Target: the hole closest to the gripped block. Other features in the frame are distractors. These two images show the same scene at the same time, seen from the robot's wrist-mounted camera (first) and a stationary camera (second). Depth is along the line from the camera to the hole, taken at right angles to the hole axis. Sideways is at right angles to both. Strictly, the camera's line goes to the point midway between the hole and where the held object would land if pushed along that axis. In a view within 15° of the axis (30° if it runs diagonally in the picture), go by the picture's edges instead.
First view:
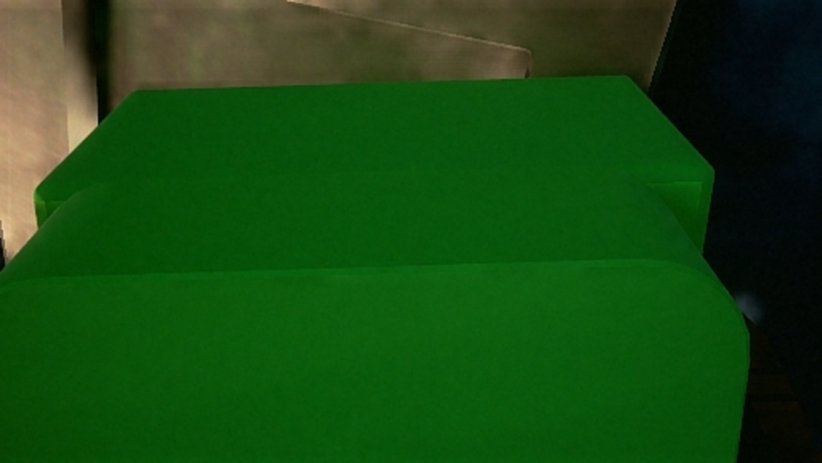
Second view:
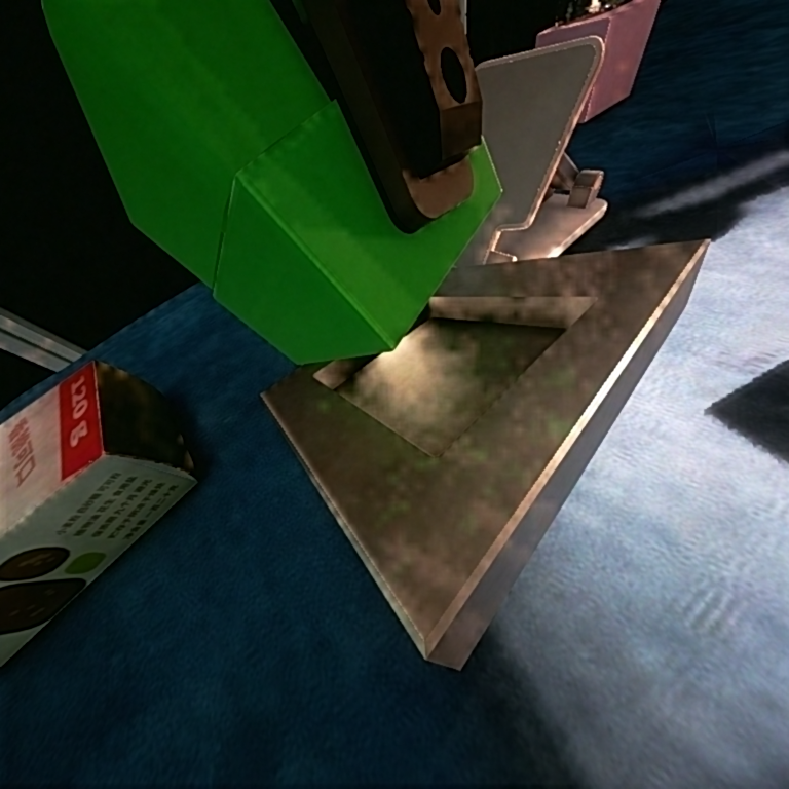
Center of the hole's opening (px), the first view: [272, 191]
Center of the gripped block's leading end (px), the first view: [378, 295]
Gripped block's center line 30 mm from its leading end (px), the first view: [373, 417]
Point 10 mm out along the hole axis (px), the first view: [253, 229]
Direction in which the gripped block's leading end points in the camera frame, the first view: [-0.01, -0.40, 0.92]
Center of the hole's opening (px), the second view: [428, 343]
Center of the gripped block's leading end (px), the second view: [382, 295]
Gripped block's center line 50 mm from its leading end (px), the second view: [254, 132]
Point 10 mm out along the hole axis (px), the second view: [419, 315]
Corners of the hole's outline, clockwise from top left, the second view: [312, 375], [421, 296], [599, 296], [447, 467]
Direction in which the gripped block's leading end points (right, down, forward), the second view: [0.61, 0.59, 0.53]
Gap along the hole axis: 15.1 mm
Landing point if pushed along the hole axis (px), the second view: [397, 332]
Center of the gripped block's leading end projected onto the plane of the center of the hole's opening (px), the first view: [397, 233]
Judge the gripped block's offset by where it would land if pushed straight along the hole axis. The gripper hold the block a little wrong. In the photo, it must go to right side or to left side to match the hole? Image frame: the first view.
Left side
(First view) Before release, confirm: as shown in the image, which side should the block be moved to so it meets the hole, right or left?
Left
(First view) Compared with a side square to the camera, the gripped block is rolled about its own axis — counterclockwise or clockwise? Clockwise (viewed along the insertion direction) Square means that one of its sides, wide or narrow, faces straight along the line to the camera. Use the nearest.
Counterclockwise
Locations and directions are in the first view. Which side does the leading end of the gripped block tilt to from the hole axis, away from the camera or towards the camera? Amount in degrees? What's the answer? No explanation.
Away, 16°
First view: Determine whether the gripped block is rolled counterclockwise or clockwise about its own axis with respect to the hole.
Counterclockwise
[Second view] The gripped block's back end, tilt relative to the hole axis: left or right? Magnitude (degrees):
Left, 17°
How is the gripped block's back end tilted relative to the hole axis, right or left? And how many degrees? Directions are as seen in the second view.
Left, 17°
